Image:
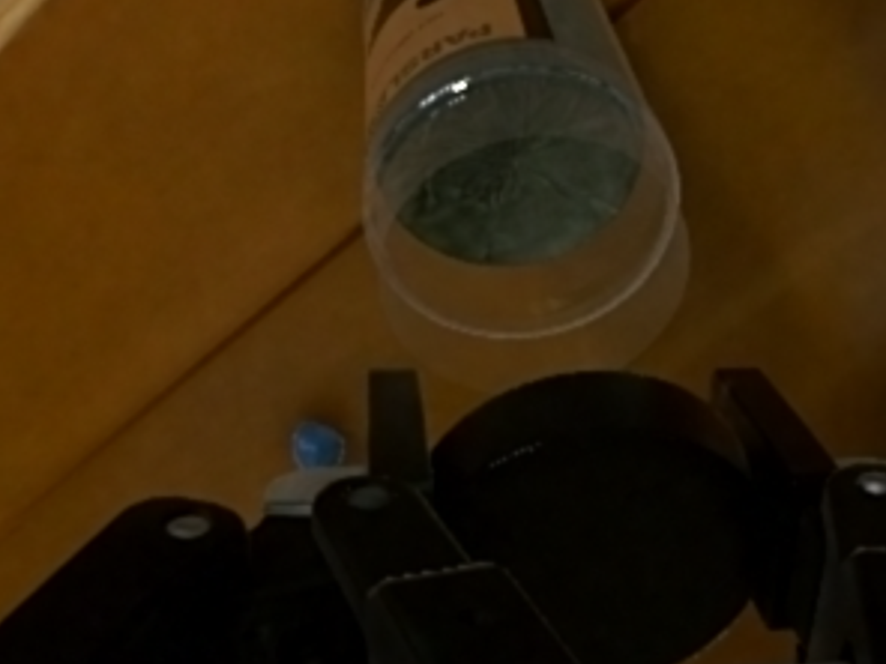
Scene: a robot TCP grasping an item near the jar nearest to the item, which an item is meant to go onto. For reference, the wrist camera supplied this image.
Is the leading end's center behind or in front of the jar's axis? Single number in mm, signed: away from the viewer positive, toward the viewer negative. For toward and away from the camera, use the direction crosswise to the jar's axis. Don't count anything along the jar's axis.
26.8
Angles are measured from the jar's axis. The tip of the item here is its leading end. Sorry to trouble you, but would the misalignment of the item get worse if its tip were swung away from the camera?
Yes
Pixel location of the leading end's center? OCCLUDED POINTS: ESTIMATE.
(580, 510)
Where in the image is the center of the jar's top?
(523, 215)
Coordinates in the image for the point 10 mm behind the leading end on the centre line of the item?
(591, 563)
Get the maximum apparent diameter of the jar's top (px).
318 px
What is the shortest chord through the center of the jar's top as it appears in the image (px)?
269 px
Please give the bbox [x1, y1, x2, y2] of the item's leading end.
[410, 369, 748, 629]
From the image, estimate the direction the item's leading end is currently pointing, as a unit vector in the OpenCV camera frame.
[0.00, -0.46, 0.89]
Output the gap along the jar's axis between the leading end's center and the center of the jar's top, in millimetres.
30.3 mm
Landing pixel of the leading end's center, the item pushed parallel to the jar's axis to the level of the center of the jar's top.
(552, 365)
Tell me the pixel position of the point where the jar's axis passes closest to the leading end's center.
(551, 353)
